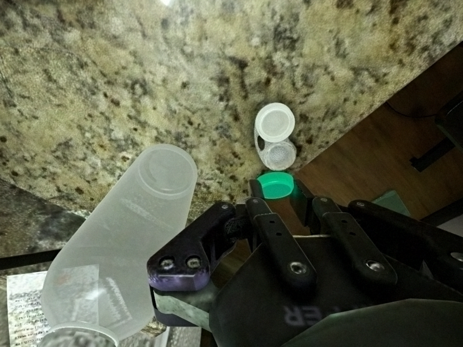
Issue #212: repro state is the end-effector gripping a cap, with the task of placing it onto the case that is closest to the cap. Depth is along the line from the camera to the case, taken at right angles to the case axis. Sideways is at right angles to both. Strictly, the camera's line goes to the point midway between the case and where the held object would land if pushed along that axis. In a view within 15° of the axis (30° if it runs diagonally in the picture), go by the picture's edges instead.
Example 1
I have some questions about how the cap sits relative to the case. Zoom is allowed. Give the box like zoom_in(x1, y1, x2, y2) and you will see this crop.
zoom_in(200, 120, 300, 220)
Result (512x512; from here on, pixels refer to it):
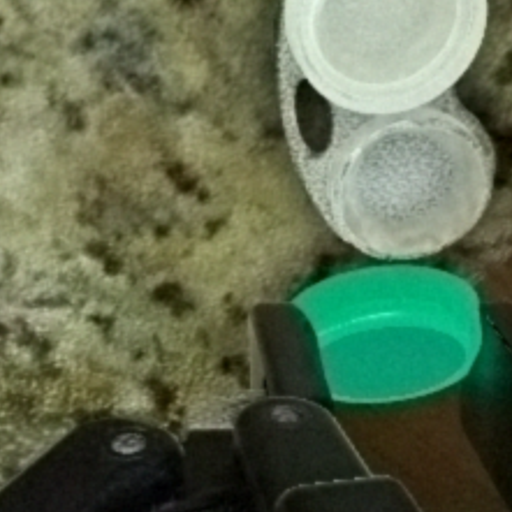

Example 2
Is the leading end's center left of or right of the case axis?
Left

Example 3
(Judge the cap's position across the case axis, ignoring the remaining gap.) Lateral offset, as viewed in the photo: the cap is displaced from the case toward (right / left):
Left

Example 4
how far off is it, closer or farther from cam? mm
farther, 4.2 mm

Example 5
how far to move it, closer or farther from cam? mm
closer, 4.2 mm

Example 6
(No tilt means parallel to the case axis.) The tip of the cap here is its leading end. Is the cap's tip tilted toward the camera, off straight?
Yes.

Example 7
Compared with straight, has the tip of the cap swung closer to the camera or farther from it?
closer

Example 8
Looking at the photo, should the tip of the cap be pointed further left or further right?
It should be pointed further left.
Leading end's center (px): (378, 316)
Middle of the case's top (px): (411, 193)
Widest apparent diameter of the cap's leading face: 200 px
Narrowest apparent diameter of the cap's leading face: 94 px
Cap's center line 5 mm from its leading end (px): (382, 344)
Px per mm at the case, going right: 5.9
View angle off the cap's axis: 61.2°
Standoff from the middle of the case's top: 24.3 mm
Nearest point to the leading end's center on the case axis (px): (446, 267)
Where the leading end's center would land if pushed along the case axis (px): (351, 239)
